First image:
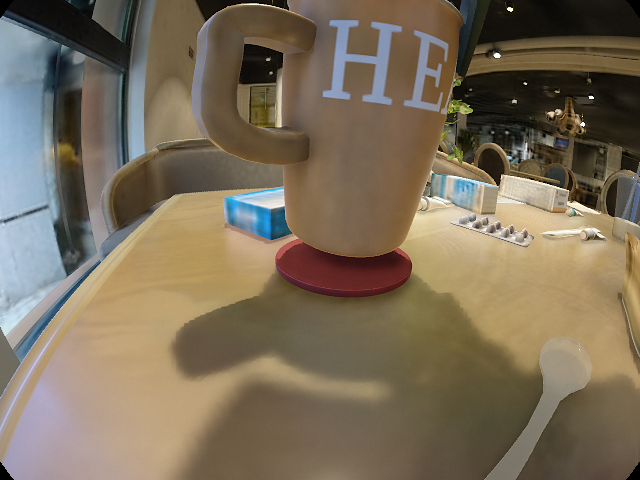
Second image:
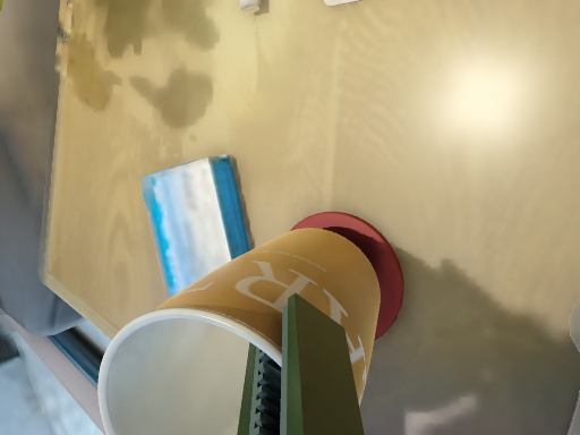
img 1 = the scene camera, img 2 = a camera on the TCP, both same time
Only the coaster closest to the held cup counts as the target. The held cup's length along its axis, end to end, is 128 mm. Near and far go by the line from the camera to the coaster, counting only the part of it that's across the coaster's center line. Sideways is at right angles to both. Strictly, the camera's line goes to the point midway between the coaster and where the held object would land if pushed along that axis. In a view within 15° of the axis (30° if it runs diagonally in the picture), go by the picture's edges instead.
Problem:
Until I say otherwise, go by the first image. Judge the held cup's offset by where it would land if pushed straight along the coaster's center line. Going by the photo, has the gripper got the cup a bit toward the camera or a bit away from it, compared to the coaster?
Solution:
A bit away from the camera, 1.6 mm.

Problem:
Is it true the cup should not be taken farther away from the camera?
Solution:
Yes

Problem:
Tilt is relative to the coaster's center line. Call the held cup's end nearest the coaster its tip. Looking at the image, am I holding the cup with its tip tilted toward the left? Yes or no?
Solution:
Yes

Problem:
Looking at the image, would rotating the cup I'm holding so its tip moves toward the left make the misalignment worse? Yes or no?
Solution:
Yes

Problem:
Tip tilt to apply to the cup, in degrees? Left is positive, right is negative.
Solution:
-5°

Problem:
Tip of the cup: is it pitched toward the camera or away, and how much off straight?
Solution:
Away, 11°
